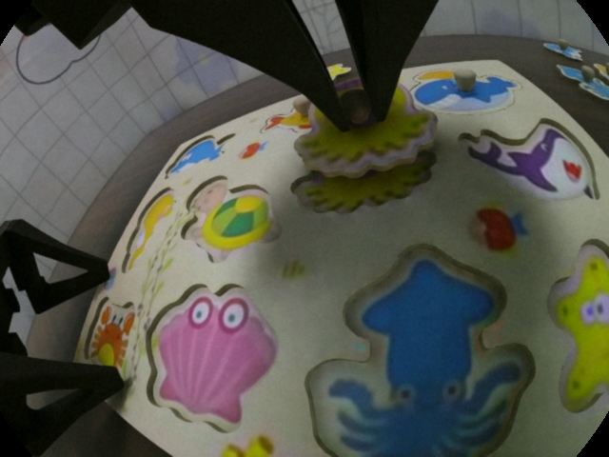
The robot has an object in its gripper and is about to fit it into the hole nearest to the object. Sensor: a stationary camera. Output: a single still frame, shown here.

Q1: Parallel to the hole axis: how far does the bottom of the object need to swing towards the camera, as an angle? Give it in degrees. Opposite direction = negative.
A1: +15

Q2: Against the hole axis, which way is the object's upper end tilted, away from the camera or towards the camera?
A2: towards

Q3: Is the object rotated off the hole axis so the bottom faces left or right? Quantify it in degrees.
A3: 0°

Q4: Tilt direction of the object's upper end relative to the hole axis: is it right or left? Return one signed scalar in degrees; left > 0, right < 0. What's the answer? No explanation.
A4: 0

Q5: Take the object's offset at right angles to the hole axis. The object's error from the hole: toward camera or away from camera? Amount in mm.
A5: Away from camera, 11 mm.

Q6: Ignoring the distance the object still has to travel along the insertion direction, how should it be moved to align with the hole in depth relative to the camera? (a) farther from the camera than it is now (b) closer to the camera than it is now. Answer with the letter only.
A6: b

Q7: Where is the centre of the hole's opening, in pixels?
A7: (360, 161)

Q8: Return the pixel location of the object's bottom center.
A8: (363, 123)

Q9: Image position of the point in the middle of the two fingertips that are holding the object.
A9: (359, 116)

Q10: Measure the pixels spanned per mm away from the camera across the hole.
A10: 1.5

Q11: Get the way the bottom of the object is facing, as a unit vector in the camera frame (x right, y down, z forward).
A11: [0.36, 0.36, 0.86]

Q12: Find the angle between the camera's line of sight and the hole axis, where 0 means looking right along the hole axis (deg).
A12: 53°

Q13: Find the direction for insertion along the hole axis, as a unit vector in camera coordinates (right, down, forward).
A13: [0.37, 0.58, 0.73]

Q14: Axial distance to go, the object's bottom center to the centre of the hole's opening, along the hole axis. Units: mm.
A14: 11 mm

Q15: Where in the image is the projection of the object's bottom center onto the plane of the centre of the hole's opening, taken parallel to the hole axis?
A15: (369, 144)
